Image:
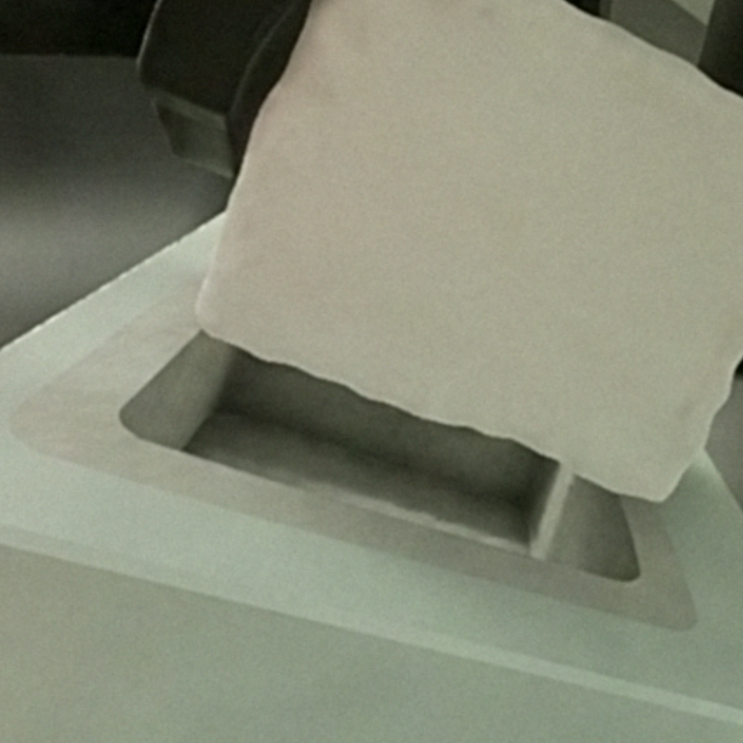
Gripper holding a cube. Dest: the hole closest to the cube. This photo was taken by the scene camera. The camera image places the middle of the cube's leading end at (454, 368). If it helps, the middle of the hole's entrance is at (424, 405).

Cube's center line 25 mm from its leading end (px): (581, 83)
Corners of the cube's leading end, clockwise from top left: (170, 344), (291, 254), (595, 379), (679, 525)
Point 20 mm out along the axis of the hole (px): (518, 194)
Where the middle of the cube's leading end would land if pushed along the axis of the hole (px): (432, 417)

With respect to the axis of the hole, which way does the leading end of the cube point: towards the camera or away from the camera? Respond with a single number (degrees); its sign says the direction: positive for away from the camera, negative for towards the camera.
-5

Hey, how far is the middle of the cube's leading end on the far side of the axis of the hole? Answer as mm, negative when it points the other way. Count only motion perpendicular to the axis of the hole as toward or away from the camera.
-2

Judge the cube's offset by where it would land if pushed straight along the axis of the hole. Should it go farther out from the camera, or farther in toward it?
Farther out from the camera, 2 mm.

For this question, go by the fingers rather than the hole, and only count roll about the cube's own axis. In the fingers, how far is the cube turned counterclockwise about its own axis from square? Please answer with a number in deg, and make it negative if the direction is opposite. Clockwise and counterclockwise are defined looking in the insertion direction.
-7
